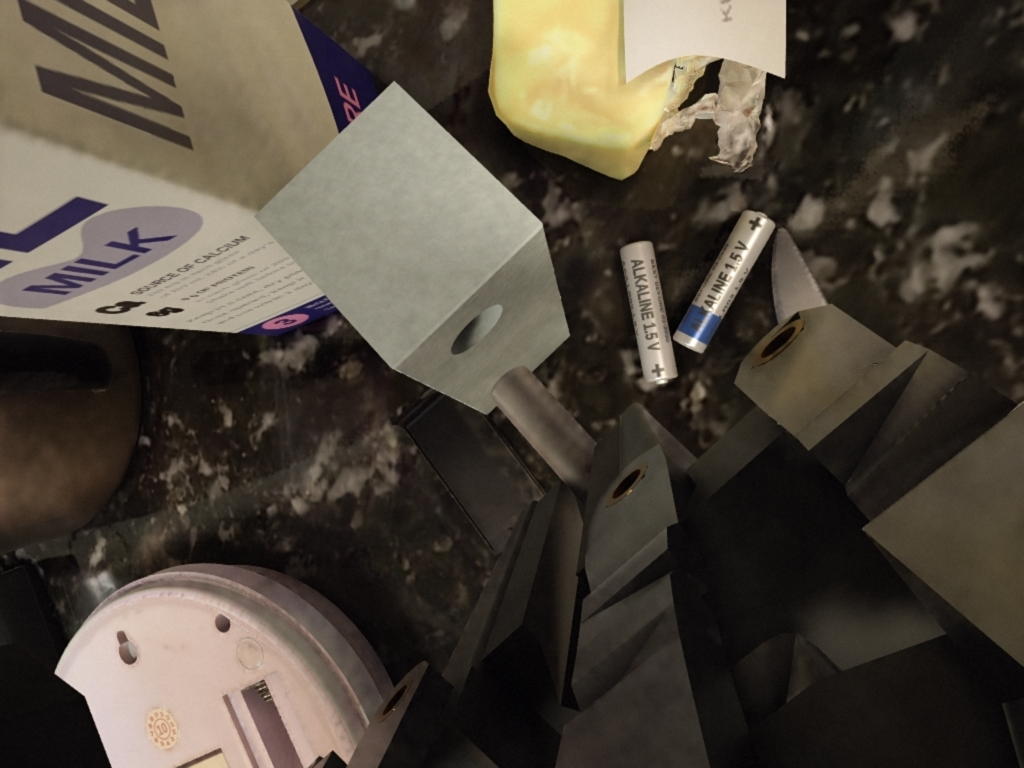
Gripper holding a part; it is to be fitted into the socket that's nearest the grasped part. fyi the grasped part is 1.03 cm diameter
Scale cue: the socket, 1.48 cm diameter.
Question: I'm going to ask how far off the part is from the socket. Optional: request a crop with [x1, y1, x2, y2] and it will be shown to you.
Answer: [360, 240, 660, 540]
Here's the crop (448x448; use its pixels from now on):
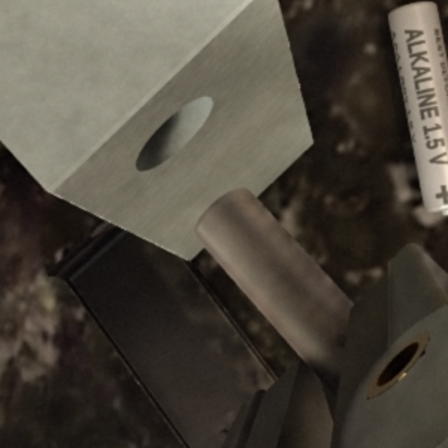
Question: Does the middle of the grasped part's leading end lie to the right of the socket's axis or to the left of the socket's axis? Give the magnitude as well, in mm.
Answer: 2.9 mm left
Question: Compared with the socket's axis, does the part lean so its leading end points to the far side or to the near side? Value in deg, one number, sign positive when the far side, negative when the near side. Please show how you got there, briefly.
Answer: If it were straight, the part would be seen about 78° from end-on
It's seen about 72° from end-on
Its tail end leans 78 - 72 = 6° to the near side, so its leading end points to the far side
Answer: +6
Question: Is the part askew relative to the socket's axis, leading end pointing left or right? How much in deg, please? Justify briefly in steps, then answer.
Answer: Leading end at (218, 209)
20 mm back along its center line: (310, 311)
If it were straight, that would be at (315, 310)
The difference has a component of 4.0 px left
At about 7.18 px/mm, that's 4.0 / 7.18 = 0.6 mm
Its tail end leans asin(0.6 / 20) = 2° that way, so its leading end points right
Answer: 2 degrees right
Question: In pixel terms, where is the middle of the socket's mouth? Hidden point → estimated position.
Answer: (174, 134)
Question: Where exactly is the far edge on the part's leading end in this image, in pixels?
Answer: (226, 217)
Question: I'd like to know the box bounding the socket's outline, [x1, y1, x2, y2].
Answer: [135, 96, 212, 171]
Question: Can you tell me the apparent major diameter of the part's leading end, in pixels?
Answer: 71
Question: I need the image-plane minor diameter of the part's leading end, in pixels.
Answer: 22
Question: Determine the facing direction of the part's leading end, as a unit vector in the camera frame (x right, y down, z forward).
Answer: [-0.64, -0.71, 0.30]
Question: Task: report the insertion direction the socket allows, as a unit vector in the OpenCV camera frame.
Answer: [-0.68, -0.71, 0.20]
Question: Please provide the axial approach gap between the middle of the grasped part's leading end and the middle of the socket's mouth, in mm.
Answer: 11.9
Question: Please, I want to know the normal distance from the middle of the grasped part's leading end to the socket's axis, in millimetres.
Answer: 4.0
